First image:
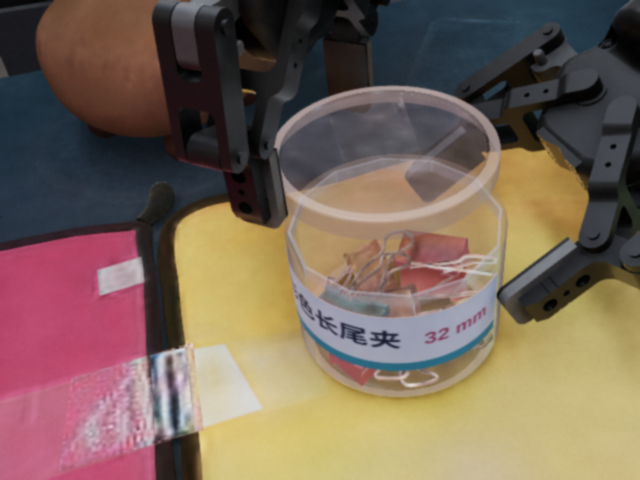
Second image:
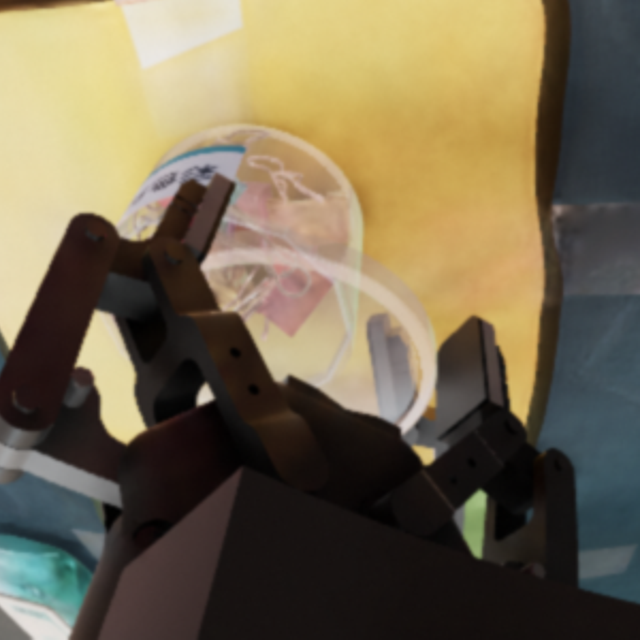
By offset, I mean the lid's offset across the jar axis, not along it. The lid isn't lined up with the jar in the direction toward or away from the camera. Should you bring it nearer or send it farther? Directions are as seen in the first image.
Nearer
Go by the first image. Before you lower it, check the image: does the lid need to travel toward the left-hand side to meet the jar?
No
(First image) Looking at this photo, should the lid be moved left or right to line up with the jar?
It should be moved right.
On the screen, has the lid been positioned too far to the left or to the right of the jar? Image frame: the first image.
It has been positioned too far to the left.
